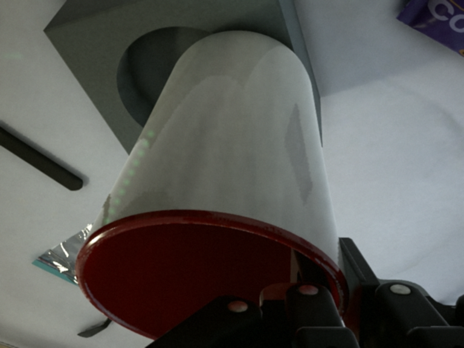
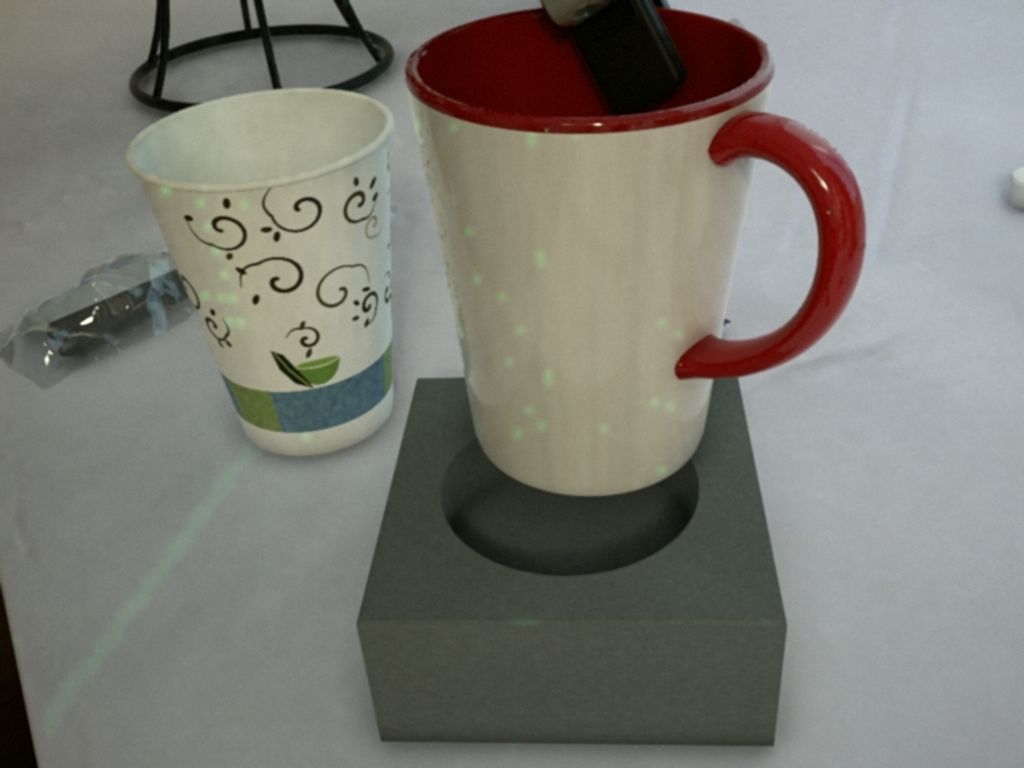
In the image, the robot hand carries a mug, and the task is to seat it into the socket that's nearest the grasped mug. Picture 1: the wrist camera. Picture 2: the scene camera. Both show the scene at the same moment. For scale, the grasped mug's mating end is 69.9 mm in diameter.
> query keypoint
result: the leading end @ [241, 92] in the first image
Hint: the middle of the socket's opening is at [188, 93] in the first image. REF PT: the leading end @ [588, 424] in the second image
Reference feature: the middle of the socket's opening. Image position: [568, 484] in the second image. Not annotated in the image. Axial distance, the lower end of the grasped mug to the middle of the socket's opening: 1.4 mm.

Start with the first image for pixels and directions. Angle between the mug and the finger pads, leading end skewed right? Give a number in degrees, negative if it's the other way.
6
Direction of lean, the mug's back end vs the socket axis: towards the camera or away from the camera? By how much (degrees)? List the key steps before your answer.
If it were straight, the mug would be seen about 36° from end-on
It's seen about 37° from end-on
Its back end leans 37 - 36 = 1° away from the camera, so its leading end points towards the camera
So: 1° away
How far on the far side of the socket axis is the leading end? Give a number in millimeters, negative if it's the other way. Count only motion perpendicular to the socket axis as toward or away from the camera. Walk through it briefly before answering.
The first image: leading end at [241, 92], socket at [188, 93]
The second image: leading end at [588, 424], socket at [568, 484]
Let g be the gap along the axis, d the offset away from the first image's camera, and s the offset to the right in the first image
s ≈ 24.6 mm
In the first image it looks -8.0 mm out along the axis: 0.61 g + 0.79 d - 0.07 s = -8.0
In the second image it looks 17.2 mm out along the axis: 0.77 g - 0.36 d + 0.52 s = 17.2
Solving: g = 1.5 mm, d = -9.1 mm
So: -9.1
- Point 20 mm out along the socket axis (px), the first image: [180, 119]
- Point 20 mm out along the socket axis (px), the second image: [565, 425]
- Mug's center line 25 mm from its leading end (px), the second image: [588, 353]
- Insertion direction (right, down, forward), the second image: [0.07, 0.83, 0.56]
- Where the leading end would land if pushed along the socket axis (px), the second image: [588, 428]
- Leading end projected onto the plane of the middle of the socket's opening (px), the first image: [241, 90]
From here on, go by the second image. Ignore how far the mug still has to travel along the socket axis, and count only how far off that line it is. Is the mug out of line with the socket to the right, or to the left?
right
